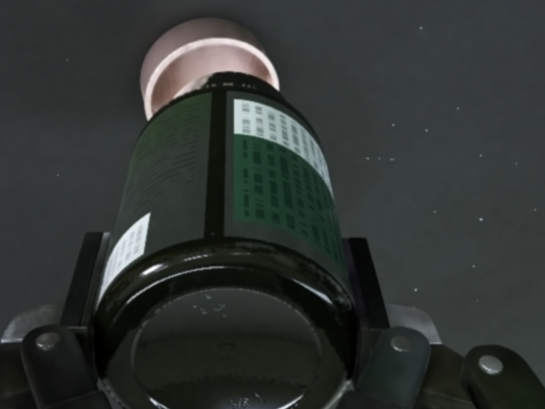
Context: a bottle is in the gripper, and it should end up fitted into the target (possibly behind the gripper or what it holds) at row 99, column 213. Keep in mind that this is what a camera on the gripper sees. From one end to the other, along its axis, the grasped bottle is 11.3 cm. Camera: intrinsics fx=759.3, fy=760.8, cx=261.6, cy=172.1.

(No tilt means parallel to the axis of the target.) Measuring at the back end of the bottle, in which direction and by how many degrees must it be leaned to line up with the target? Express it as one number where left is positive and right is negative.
-10°
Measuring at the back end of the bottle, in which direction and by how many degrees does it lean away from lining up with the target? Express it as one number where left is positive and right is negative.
+10°
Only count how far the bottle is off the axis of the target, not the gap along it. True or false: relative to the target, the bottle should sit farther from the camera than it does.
True
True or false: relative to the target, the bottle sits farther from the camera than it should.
False
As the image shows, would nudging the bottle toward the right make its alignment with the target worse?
Yes
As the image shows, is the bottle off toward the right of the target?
Yes
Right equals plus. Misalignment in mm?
1 mm
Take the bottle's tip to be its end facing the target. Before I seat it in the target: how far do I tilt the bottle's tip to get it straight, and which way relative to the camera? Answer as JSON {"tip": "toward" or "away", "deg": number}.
{"tip": "toward", "deg": 10}
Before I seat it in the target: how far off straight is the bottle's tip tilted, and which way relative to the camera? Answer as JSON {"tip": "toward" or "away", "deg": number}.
{"tip": "away", "deg": 10}
